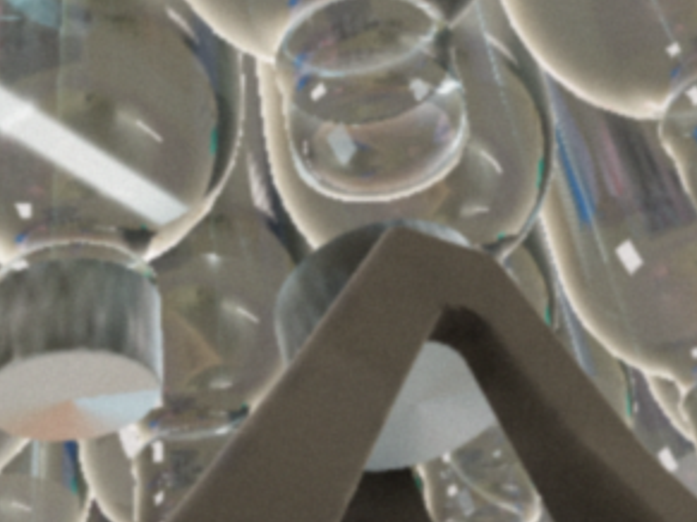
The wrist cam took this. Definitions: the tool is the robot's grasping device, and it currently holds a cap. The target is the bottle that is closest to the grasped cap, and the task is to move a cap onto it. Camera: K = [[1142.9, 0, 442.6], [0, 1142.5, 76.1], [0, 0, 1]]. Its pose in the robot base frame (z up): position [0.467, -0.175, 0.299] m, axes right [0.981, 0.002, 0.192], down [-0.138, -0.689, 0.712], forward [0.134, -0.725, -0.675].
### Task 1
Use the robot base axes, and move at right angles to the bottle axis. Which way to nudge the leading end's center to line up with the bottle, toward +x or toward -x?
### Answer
+x
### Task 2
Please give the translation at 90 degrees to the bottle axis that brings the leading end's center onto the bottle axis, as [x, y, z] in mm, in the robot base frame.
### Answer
[3.6, 9.5, 0.0]
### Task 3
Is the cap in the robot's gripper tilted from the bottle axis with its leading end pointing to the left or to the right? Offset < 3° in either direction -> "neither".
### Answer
Left
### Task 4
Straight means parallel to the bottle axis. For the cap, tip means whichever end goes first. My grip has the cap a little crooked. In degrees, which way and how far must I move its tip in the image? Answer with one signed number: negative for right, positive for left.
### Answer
-7°
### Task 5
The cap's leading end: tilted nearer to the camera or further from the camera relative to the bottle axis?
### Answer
Further
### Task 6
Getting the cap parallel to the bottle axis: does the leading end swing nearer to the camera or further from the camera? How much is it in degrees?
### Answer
Nearer, 7°
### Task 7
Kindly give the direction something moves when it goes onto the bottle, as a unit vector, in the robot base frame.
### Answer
[0.00, 0.00, -1.00]
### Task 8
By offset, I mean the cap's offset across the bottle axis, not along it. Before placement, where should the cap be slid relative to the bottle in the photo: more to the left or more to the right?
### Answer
It should be slid more to the right.
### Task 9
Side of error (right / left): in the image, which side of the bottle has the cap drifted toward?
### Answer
Left
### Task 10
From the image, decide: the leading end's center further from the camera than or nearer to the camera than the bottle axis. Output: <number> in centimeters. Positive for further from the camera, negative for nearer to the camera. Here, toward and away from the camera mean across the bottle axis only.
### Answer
0.92
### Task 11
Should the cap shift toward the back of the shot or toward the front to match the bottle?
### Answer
Toward the front
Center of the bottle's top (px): (382, 146)
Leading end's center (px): (379, 297)
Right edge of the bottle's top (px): (471, 128)
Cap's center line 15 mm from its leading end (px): (411, 388)
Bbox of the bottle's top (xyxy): [293, 83, 471, 202]
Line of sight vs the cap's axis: 51°
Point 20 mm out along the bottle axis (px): (407, 267)
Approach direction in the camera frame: [-0.19, -0.71, 0.68]
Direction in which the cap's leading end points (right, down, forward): [-0.30, -0.60, 0.74]
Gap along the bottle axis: 1.75 cm
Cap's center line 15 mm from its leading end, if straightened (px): (397, 399)
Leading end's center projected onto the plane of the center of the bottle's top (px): (360, 193)
